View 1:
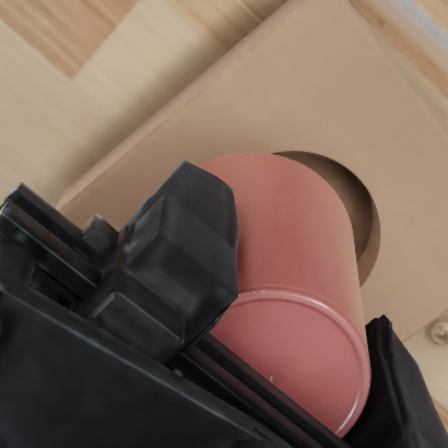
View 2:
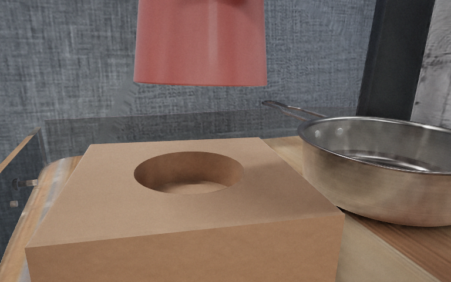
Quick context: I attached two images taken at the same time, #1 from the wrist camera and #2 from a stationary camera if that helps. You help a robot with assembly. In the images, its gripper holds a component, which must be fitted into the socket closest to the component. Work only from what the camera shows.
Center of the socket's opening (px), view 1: x=291, y=238
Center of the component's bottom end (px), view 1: x=250, y=250
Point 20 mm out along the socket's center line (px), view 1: x=296, y=265
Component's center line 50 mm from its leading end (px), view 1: x=266, y=374
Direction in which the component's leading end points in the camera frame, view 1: [-0.03, -0.41, 0.91]
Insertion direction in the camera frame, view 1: [0.01, -0.34, 0.94]
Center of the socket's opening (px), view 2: x=190, y=169
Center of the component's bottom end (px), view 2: x=201, y=83
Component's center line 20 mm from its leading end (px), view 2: x=202, y=17
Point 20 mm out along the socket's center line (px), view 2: x=189, y=119
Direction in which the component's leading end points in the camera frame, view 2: [-0.03, 0.98, 0.21]
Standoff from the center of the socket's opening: 35 mm
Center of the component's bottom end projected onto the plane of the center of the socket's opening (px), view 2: x=201, y=182
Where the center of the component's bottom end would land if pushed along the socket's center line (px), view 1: x=248, y=203
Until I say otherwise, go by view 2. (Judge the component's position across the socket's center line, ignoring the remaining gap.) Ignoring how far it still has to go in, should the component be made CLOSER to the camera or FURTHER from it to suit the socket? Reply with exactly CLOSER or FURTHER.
FURTHER
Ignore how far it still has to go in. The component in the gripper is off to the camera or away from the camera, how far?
To the camera, 13 mm.
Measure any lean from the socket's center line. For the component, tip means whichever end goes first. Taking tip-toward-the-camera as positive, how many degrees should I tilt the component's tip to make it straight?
-4.8 degrees
